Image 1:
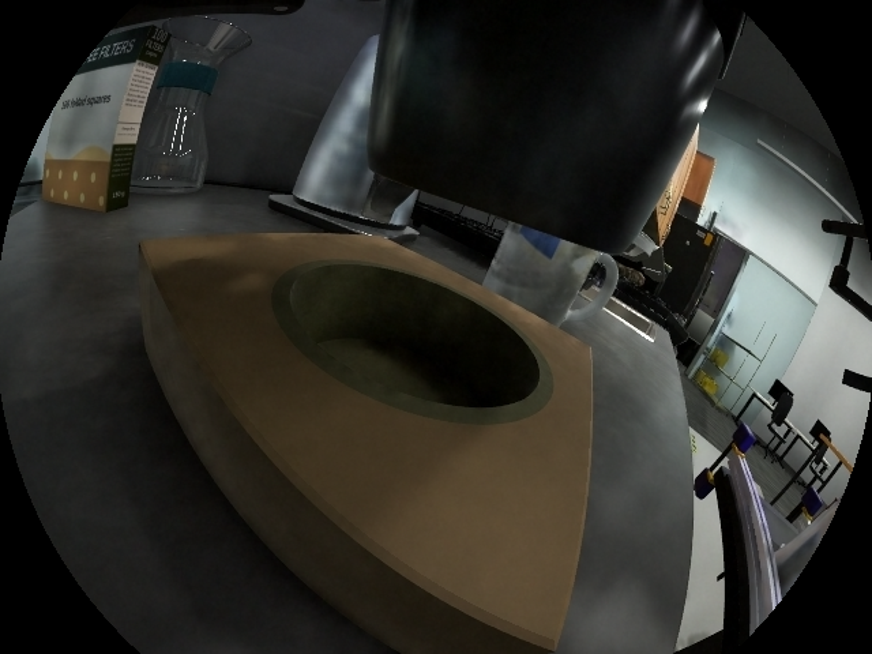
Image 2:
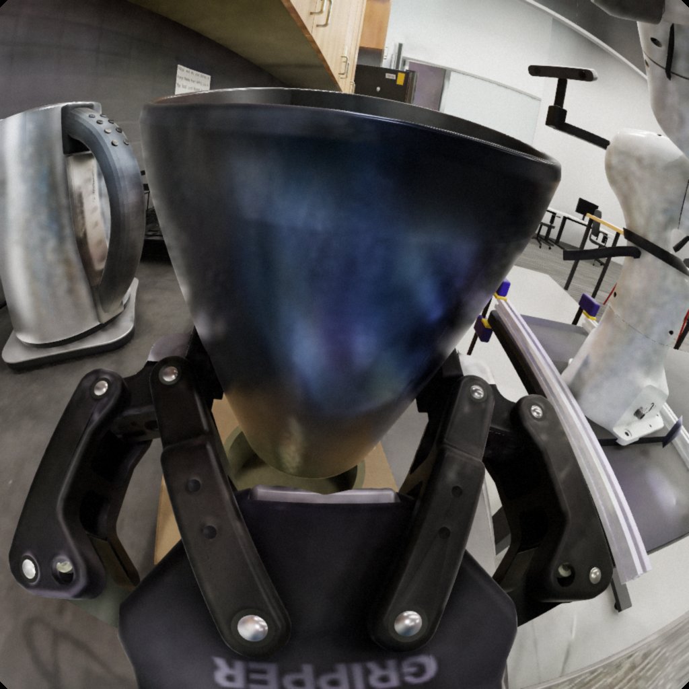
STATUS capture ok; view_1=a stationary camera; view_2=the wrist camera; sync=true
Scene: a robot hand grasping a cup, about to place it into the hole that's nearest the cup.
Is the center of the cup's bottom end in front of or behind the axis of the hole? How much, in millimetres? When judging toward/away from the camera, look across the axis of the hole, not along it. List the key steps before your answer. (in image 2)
Image 2: leading end at (310, 419), hole at (292, 460)
Image 1: leading end at (498, 198), hole at (422, 315)
Let g be the gap along the axis, d the offset away from image 2's camera, and s the offset to the right in image 2
s ≈ 8.0 mm
In image 2 it looks 19.1 mm out along the axis: 0.57 g + 0.82 d - 0.03 s = 19.1
In image 1 it looks 30.9 mm out along the axis: 0.93 g + 0.31 d - 0.21 s = 30.9
Solving: g = 35.4 mm, d = -1.0 mm
Answer: In front, 1.0 mm
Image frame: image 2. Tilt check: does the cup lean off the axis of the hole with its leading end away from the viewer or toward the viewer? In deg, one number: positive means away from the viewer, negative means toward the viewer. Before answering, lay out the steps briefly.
If it were straight, the cup would be seen about 42° from end-on
It's seen about 32° from end-on
Its top leans 42 - 32 = 10° toward the viewer, so its leading end points away from the viewer
Answer: 10
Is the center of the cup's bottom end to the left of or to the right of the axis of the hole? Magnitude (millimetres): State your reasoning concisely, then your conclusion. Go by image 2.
Leading end at (310, 419), hole at (292, 460)
Gap along the axis ≈ 35.5 mm
Pushed straight in, it lands at (307, 463)
Its miss has a component of 15.0 px to the right
Scale that way ≈ 1.88 px/mm
Offset = 15.0 / 1.88 = 8.0 mm
Answer: Right, 8.0 mm
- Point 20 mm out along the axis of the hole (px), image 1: (449, 246)
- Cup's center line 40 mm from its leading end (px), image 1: (547, 44)
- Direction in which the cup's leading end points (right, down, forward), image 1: [-0.25, 0.81, 0.53]
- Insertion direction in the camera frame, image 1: [-0.35, 0.85, 0.39]
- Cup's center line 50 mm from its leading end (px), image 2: (320, 341)
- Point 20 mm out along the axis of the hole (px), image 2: (292, 438)
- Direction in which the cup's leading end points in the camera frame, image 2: [-0.14, 0.70, 0.70]
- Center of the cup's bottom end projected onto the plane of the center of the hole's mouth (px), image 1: (442, 331)
